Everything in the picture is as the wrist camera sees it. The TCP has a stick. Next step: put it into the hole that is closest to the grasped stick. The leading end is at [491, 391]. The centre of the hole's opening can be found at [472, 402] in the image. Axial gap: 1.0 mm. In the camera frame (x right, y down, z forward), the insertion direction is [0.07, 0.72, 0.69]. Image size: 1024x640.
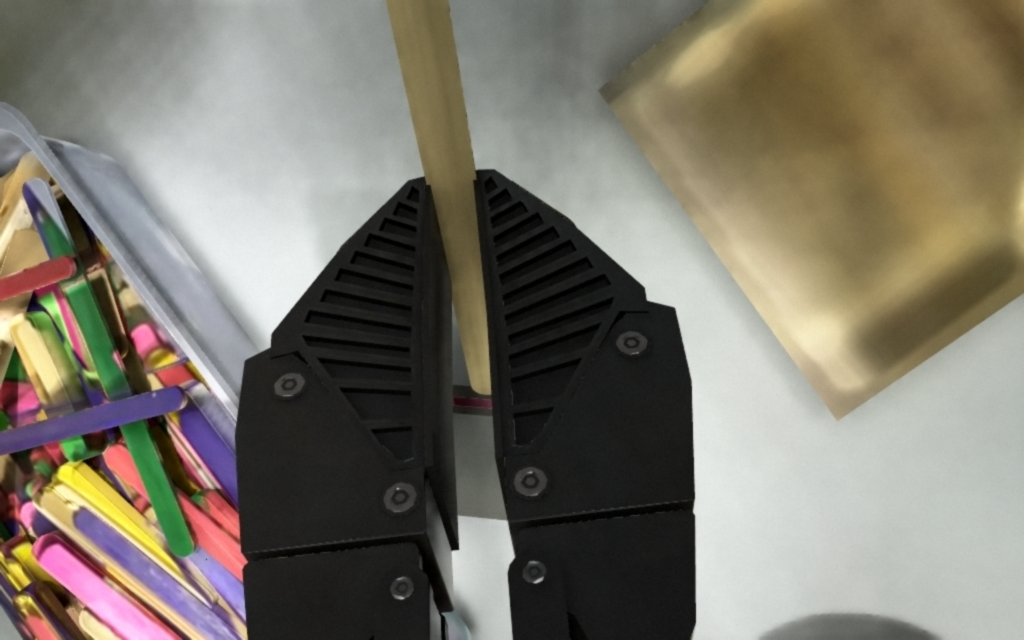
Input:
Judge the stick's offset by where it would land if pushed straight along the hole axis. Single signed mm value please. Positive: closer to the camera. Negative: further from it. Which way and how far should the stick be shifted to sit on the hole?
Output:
1.7
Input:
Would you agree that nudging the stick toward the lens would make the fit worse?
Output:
No
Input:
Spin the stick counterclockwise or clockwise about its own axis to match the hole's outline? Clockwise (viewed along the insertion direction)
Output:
clockwise
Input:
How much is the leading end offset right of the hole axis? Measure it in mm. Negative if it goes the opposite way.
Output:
5.3
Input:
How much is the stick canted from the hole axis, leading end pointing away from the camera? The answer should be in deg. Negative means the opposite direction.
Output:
4
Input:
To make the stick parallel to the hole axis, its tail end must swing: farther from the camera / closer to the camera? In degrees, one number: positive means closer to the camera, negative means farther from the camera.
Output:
-4
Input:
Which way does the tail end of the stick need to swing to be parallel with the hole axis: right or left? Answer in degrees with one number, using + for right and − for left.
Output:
2
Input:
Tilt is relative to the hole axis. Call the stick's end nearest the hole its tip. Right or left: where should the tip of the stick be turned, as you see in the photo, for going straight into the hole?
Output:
left
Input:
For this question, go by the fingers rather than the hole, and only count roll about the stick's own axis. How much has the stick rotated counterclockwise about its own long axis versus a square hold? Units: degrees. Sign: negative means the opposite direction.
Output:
-1
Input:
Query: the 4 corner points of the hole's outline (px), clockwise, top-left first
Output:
[453, 397], [493, 400], [491, 408], [451, 404]
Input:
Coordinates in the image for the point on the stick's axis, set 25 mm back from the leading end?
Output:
[479, 327]
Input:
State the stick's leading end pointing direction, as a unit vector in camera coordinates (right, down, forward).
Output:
[0.09, 0.66, 0.75]
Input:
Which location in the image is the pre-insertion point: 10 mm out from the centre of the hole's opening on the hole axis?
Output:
[467, 376]
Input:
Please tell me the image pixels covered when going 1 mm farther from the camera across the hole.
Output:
3.0
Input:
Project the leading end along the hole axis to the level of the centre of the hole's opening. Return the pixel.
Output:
[492, 394]
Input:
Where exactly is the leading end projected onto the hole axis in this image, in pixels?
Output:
[471, 400]
